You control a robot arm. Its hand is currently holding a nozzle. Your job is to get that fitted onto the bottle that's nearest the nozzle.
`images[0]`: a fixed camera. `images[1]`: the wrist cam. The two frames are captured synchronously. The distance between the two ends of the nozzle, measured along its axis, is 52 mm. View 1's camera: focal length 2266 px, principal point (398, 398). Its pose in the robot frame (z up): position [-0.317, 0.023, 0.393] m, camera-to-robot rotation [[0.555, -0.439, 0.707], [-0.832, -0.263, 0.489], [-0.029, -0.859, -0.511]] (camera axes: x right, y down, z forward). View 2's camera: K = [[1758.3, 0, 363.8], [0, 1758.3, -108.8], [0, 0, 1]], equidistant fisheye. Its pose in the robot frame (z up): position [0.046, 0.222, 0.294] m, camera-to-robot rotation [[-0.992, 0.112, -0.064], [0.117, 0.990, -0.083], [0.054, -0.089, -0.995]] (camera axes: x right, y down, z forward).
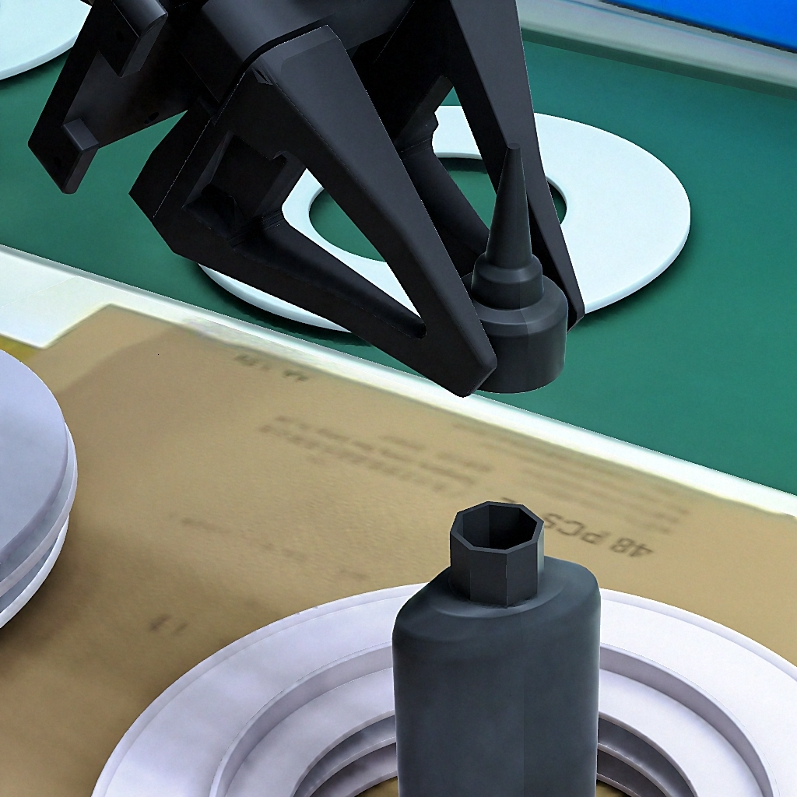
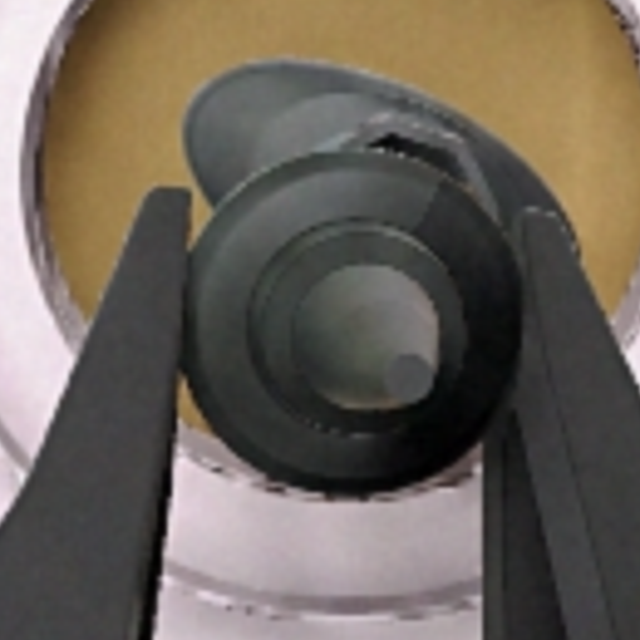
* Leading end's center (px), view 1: (503, 360)
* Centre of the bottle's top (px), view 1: (497, 526)
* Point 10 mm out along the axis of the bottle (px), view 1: (496, 488)
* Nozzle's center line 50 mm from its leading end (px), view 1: (513, 154)
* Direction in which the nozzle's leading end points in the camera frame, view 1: [-0.01, 0.82, 0.57]
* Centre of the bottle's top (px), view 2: (397, 220)
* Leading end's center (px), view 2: (339, 310)
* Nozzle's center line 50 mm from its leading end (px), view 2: (404, 375)
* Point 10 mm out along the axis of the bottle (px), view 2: (405, 230)
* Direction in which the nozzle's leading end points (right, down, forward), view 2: [-0.08, 0.17, 0.98]
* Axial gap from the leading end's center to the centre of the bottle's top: 38 mm
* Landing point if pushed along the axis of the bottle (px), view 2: (324, 256)
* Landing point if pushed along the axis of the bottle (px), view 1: (504, 506)
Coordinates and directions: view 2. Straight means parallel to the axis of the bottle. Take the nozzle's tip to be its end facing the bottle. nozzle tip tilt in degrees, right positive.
-2
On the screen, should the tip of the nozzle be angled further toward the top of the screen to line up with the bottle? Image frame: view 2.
Yes
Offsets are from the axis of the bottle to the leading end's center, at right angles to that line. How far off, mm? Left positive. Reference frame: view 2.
7 mm
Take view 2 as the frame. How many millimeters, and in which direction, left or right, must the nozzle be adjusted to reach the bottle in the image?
7 mm, right
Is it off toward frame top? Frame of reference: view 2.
No
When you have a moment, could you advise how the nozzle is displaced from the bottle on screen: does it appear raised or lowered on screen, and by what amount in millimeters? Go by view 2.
Lowered, 4 mm
